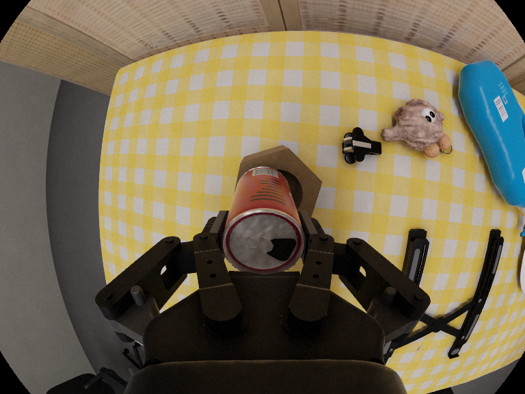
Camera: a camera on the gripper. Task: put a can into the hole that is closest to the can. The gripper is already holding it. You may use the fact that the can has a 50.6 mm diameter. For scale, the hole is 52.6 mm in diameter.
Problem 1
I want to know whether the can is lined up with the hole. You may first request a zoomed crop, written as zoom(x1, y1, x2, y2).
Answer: zoom(190, 120, 340, 270)
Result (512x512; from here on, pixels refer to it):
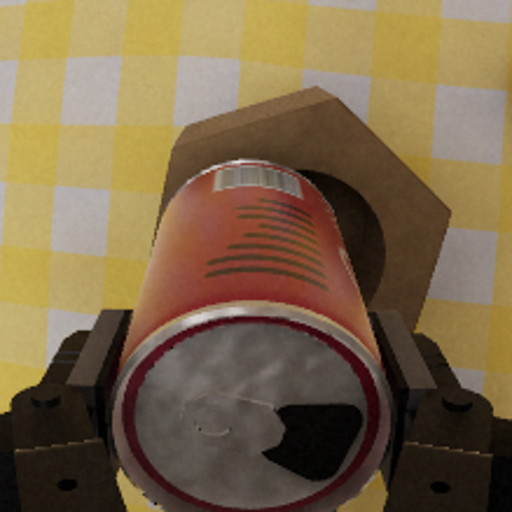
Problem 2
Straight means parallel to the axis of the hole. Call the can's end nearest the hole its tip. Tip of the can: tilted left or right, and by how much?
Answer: Right by 2°
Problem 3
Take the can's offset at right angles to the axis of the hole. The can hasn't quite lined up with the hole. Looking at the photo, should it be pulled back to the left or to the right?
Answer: It should be pulled back to the right.
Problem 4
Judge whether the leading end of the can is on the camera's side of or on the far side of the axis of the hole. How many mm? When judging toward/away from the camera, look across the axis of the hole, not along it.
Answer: camera's side, 8 mm
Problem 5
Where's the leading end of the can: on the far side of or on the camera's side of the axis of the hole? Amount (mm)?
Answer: camera's side, 8 mm
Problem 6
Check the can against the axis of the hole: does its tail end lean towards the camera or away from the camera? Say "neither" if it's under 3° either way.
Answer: away
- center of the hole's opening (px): (296, 258)
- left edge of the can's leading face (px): (160, 258)
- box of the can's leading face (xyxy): [158, 158, 338, 323]
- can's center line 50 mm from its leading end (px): (249, 334)
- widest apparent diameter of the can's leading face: 179 px
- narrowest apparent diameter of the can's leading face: 164 px
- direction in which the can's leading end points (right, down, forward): [0.00, -0.41, 0.91]
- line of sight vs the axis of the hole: 18°
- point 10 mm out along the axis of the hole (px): (299, 269)
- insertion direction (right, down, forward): [-0.01, -0.30, 0.95]
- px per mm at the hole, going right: 3.4
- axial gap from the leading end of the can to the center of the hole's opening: 6 mm
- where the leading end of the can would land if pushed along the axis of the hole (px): (248, 238)
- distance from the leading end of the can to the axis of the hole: 15 mm
